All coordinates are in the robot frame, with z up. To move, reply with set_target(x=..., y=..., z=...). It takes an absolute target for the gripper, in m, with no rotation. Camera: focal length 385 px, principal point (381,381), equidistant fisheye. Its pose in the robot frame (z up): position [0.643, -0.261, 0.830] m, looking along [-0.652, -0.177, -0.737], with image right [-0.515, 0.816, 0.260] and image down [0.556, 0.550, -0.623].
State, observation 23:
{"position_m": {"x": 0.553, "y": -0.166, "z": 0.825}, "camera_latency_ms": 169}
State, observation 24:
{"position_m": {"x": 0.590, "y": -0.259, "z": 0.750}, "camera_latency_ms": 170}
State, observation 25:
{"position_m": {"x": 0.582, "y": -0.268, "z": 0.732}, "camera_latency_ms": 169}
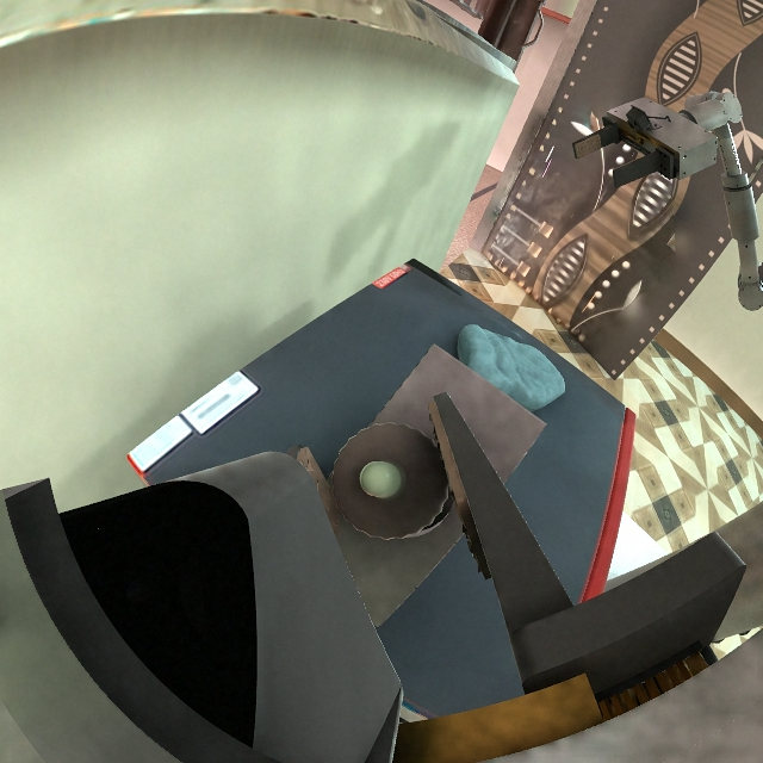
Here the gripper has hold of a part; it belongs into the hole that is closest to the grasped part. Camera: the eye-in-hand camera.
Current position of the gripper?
{"x": 0.582, "y": -0.268, "z": 0.732}
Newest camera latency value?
169 ms
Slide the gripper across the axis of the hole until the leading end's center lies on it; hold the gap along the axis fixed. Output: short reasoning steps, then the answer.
Now at {"x": 0.582, "y": -0.268, "z": 0.732}
Move by {"x": 0.002, "y": 0.002, "z": -0.001}
x: 0.582 + 0.002 = 0.584
y: -0.268 + 0.002 = -0.266
z: 0.732 - 0.001 = 0.731
Answer: set_target(x=0.584, y=-0.266, z=0.731)
